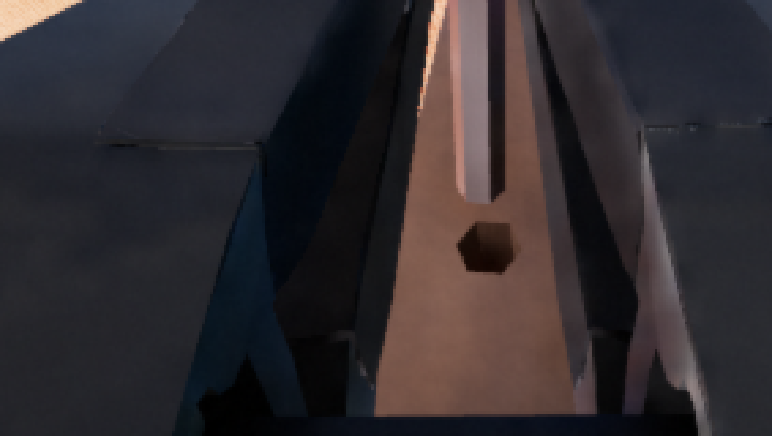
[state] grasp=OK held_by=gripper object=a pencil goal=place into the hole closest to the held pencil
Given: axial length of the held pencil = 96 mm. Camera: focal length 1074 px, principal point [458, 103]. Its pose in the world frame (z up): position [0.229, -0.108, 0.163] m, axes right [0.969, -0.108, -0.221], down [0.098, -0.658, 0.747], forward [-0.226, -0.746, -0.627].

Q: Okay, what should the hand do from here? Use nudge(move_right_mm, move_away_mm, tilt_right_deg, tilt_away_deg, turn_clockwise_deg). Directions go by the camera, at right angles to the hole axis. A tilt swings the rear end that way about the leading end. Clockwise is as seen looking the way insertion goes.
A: nudge(-0.1, -0.2, -5, -6, 0)
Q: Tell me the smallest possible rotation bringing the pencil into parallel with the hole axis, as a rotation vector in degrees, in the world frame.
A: [7, 0, 3]
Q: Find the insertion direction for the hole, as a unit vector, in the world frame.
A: [0.00, -1.00, 0.00]
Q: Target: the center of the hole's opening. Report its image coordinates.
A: [488, 247]
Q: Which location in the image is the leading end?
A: [480, 189]
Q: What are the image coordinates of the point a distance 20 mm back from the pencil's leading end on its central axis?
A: [479, 83]
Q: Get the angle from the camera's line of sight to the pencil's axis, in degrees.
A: 43
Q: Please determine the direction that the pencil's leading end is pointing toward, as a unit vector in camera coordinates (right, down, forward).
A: [0.02, 0.74, 0.67]
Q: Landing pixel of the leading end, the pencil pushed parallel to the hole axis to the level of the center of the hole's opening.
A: [489, 246]
